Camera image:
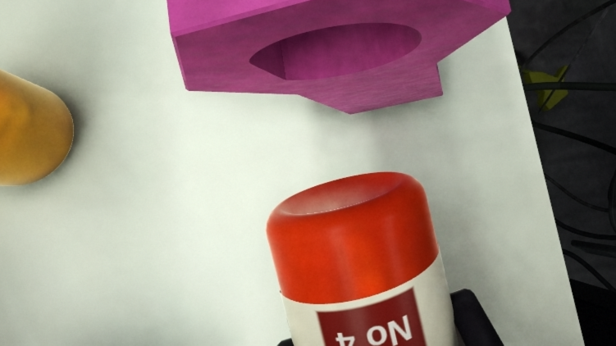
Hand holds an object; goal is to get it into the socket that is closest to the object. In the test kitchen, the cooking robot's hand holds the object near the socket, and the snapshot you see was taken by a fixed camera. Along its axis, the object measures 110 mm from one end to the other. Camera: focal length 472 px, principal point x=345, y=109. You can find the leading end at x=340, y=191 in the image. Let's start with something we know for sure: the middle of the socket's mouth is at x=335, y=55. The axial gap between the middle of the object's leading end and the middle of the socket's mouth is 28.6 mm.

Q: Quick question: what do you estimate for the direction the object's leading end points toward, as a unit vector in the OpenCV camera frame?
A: [-0.24, -0.97, -0.06]
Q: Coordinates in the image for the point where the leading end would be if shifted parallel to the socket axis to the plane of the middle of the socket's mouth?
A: x=318, y=55
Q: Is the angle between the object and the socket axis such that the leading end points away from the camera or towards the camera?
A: towards
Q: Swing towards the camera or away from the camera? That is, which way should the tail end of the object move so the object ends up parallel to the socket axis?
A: towards
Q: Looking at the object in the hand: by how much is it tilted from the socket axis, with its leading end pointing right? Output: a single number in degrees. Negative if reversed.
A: -5
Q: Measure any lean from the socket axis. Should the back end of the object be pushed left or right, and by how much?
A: Left, 5°
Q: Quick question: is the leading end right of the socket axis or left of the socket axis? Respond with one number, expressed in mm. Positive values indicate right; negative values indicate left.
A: -3.5
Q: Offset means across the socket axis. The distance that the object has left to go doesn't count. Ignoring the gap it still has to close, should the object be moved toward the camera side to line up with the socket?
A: No
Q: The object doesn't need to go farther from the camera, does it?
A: Yes, it does.
